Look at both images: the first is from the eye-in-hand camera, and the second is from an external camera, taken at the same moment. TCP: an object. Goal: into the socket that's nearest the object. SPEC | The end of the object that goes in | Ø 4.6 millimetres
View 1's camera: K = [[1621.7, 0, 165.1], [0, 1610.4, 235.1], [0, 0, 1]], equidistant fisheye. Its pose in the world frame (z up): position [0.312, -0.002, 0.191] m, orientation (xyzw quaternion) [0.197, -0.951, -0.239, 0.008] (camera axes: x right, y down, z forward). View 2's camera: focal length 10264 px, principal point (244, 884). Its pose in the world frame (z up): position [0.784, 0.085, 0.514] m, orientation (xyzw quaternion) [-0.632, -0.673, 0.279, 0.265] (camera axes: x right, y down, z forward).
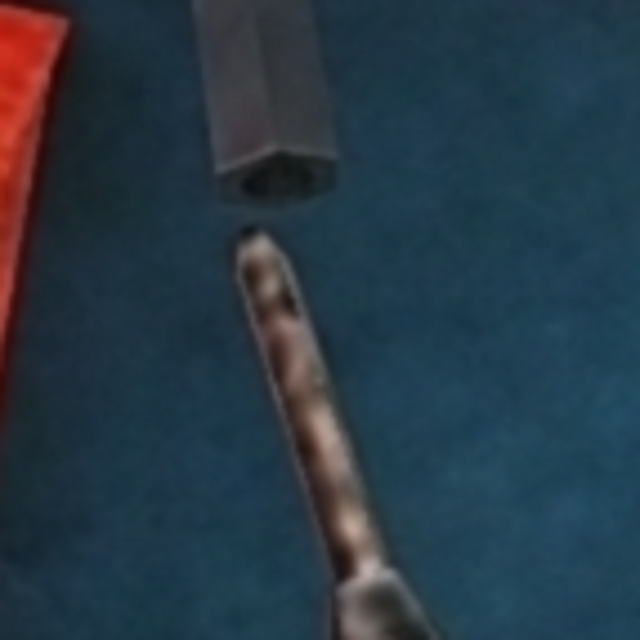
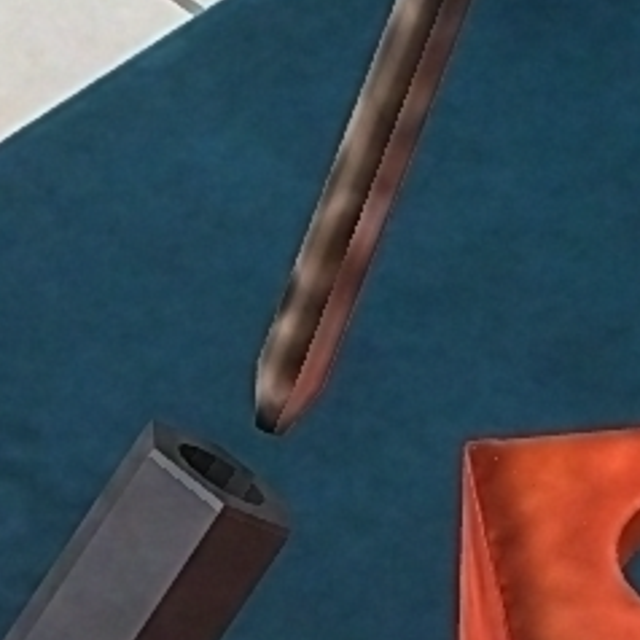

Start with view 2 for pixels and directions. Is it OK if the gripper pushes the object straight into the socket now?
Not yet. Tilt the object's back end 12 degrees to the right, pivoting on its leading end. Shift the object 1 mm to the left and 3 mm further from the camera. Then guide it straight in.
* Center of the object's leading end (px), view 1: (251, 231)
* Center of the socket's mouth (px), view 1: (278, 181)
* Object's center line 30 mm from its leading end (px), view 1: (351, 539)
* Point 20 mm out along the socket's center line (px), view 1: (309, 393)
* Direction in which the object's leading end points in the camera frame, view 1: [-0.23, -0.81, 0.54]
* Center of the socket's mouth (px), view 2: (221, 474)
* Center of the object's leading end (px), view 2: (269, 429)
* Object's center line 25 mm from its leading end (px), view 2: (405, 76)
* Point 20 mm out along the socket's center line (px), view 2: (387, 226)
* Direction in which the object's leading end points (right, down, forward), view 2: [-0.35, 0.90, 0.27]
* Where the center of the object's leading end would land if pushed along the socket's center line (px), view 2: (227, 492)
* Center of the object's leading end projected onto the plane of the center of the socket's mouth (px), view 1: (244, 179)
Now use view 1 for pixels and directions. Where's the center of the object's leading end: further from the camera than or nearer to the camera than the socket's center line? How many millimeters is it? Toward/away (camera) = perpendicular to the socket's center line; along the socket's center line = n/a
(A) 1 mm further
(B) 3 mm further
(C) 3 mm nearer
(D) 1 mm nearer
D
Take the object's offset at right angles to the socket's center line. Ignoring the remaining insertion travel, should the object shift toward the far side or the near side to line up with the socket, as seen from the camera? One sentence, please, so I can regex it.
It should shift toward the far side.
